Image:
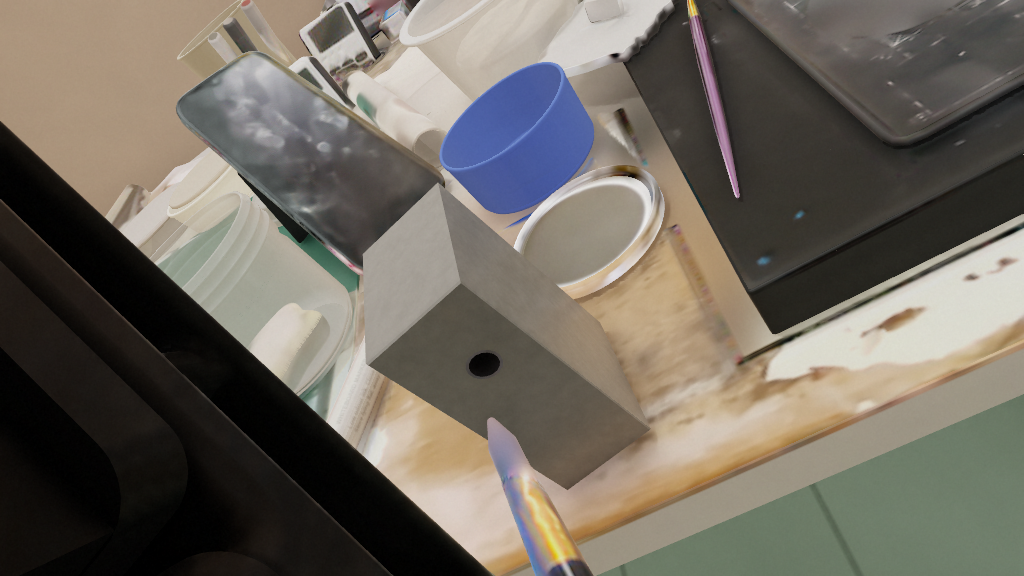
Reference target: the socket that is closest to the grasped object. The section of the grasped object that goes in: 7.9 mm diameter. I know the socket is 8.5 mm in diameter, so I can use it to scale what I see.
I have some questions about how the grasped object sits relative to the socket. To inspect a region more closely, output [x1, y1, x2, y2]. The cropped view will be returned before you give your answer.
[360, 286, 650, 576]
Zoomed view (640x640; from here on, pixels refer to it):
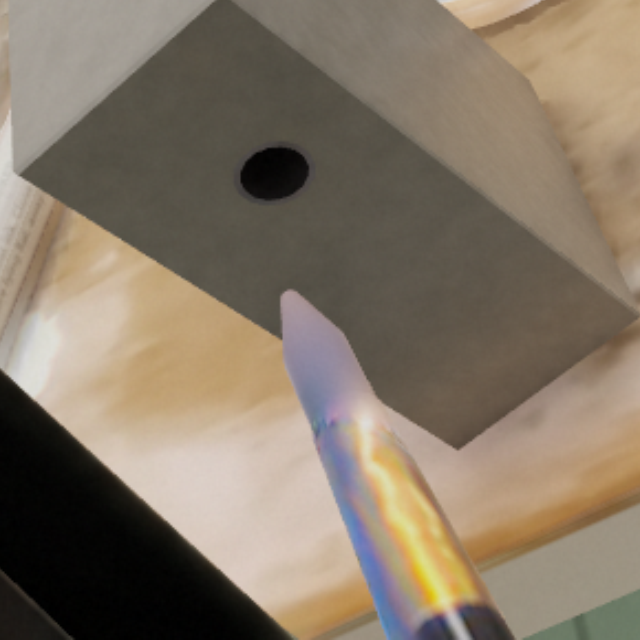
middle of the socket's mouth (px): (274, 173)
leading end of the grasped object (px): (289, 298)
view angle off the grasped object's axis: 36°
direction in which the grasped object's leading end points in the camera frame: [-0.28, -0.37, 0.89]
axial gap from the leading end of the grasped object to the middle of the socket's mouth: 28 mm
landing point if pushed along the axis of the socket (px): (252, 130)
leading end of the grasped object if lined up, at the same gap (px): (314, 342)

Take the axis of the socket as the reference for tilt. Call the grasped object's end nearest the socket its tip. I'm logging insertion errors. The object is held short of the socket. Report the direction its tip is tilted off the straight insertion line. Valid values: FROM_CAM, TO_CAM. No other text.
FROM_CAM

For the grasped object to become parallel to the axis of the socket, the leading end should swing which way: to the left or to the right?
right

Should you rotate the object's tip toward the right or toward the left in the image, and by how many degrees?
Toward the right, 7°

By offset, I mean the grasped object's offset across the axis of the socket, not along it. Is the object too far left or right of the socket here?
left

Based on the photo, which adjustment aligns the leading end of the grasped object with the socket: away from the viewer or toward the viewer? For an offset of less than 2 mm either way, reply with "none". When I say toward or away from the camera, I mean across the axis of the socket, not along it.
away

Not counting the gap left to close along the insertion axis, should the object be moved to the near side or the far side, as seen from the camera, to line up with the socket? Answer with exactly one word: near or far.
far
